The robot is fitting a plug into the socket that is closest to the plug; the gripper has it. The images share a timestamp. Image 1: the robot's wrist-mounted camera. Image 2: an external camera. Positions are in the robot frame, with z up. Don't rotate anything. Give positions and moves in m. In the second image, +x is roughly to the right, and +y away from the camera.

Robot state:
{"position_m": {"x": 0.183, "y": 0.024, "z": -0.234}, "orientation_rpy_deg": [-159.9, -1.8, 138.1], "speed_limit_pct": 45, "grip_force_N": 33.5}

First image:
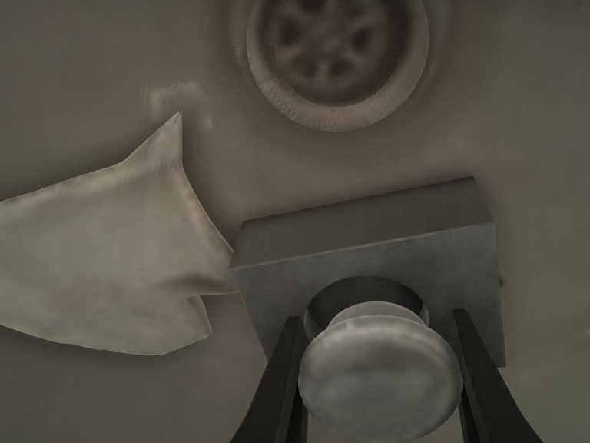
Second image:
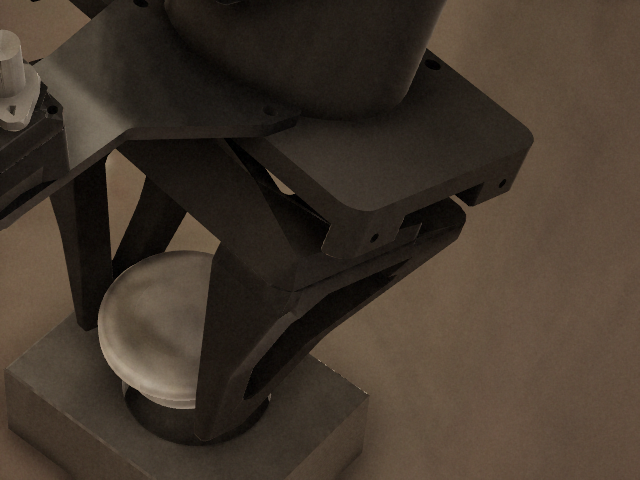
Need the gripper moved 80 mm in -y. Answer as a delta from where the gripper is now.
{"x": 0.000, "y": -0.080, "z": 0.000}
